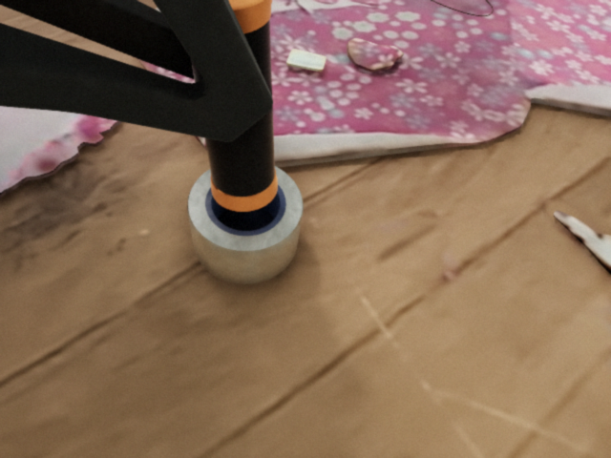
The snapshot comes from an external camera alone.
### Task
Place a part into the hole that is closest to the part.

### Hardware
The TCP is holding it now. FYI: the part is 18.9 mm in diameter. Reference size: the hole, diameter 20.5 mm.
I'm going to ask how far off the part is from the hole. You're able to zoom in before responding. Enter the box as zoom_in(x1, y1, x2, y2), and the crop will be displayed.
zoom_in(170, 110, 330, 270)
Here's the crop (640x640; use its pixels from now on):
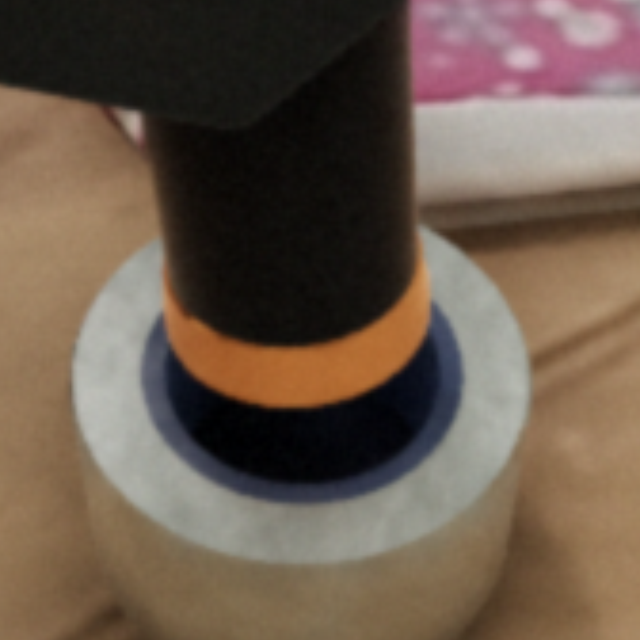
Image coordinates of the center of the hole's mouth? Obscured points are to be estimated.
[303, 369]
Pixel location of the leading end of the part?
[299, 313]
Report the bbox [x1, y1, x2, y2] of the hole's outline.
[164, 262, 439, 483]
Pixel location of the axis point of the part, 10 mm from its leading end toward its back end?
[288, 211]
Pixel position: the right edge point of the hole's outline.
[440, 369]
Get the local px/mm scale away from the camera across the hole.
10.8
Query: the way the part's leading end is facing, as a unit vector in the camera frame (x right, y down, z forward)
[-0.03, 0.63, 0.77]
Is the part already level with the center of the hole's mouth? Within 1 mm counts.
no
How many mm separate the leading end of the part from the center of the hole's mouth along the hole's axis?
6.6 mm
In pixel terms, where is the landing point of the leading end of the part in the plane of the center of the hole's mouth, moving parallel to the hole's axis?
[299, 367]
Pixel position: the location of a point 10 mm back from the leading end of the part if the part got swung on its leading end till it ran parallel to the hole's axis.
[298, 223]
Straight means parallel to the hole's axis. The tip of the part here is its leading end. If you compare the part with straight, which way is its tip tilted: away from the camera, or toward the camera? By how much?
Toward the camera, 6 degrees
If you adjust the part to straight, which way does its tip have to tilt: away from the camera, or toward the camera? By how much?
Away from the camera, 6 degrees
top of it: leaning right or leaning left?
left
